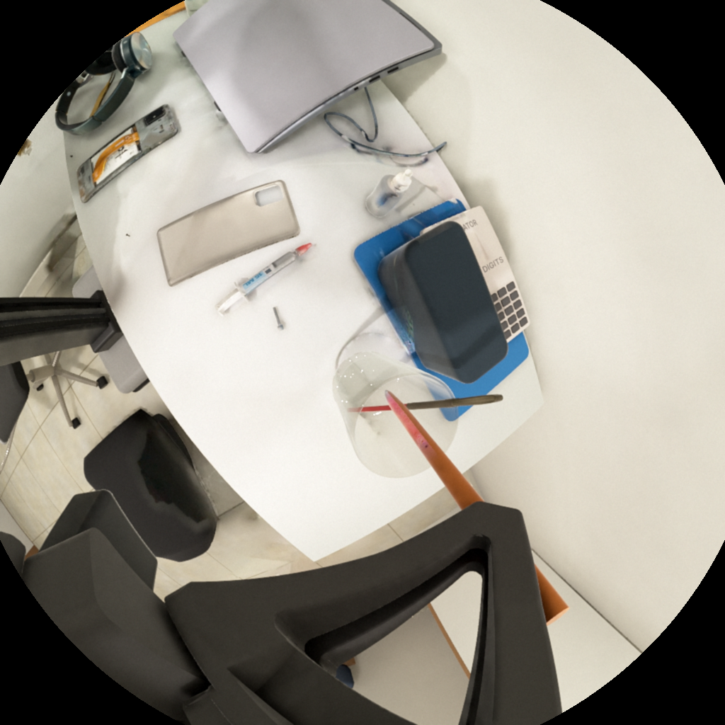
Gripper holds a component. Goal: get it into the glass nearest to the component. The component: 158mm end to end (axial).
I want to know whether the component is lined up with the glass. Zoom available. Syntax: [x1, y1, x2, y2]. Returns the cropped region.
[210, 140, 560, 490]
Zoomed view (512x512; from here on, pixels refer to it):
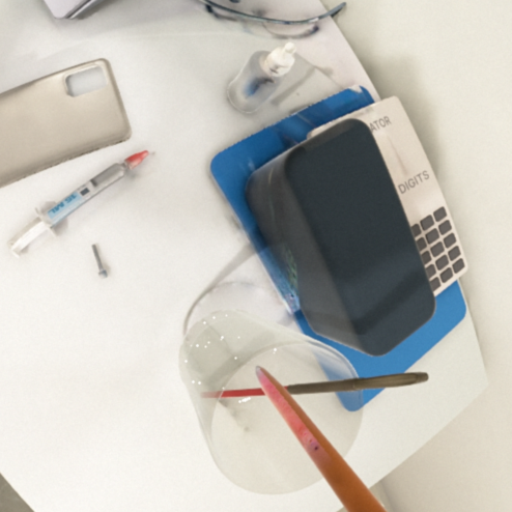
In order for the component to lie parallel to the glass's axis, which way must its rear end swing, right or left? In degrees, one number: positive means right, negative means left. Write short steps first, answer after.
Leading end at (257, 367)
50 mm back along its center line: (293, 415)
If it were straight, that would be at (302, 407)
The difference has a component of 8.8 px left
At about 2.72 px/mm, that's 8.8 / 2.72 = 3.2 mm
Its rear end leans asin(3.2 / 50) = 4° that way, so its leading end points right
So: 4
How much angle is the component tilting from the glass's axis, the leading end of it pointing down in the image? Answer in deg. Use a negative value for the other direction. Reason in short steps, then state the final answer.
Leading end at (257, 367)
50 mm back along its center line: (293, 415)
If it were straight, that would be at (302, 407)
The difference has a component of 7.1 px down in the image
At about 2.73 px/mm, that's 7.1 / 2.73 = 2.6 mm
Its rear end leans asin(2.6 / 50) = 3° that way, so its leading end points up in the image
So: -3
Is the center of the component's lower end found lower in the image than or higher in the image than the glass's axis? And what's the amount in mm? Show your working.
Leading end at (257, 367), glass at (291, 423)
Gap along the axis ≈ 0.3 mm
Pushed straight in, it lands at (257, 367)
Its miss has a component of 60.0 px up in the image
Scale that way ≈ 2.01 px/mm
Offset = 60.0 / 2.01 = 29.9 mm
So: 29.9 mm higher
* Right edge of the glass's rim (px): (360, 413)
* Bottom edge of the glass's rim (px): (286, 491)
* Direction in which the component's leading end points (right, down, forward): [-0.17, -0.23, 0.96]
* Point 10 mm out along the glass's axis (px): (299, 431)
